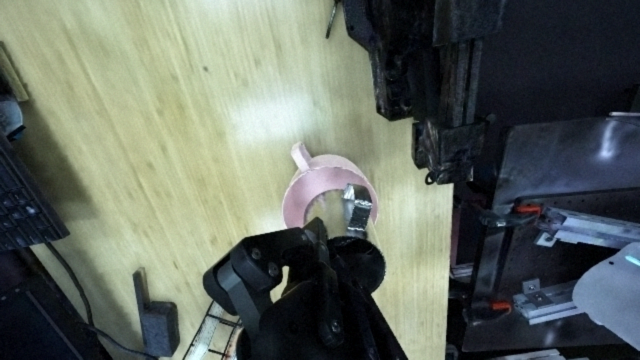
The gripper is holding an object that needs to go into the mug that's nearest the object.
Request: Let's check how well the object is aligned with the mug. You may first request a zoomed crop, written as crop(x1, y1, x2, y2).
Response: crop(210, 50, 430, 270)
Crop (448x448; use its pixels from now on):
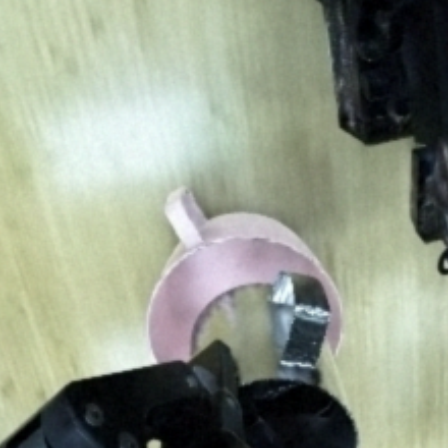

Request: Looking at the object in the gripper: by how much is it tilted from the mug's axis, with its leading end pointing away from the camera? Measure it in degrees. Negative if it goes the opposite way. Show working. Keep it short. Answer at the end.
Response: If it were straight, the object would be seen about 31° from end-on
It's seen about 30° from end-on
Its rear end leans 31 - 30 = 1° nearer to the camera, so its leading end points further from the camera
Answer: 1

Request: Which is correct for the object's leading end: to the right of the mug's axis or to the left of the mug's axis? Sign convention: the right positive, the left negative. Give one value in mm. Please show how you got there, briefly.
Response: Leading end at (257, 343), mug at (244, 330)
Gap along the axis ≈ 29.2 mm
Pushed straight in, it lands at (253, 319)
Its miss has a component of 10.4 px to the right
Scale that way ≈ 1.59 px/mm
Offset = 10.4 / 1.59 = 6.5 mm
Answer: 6.5

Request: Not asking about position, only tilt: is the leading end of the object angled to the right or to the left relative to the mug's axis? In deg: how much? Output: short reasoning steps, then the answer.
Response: Leading end at (257, 343)
50 mm back along its center line: (265, 397)
If it were straight, that would be at (265, 398)
The difference has a component of 0.1 px to the left
At about 2.15 px/mm, that's 0.1 / 2.15 = 0.0 mm
Its rear end leans asin(0.0 / 50) = 0° that way
Answer: 0 degrees

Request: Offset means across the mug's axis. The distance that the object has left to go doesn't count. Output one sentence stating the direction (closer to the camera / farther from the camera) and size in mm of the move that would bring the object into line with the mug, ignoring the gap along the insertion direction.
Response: Move it 7.1 mm farther from the camera.
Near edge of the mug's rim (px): (232, 239)
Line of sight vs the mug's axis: 29 degrees
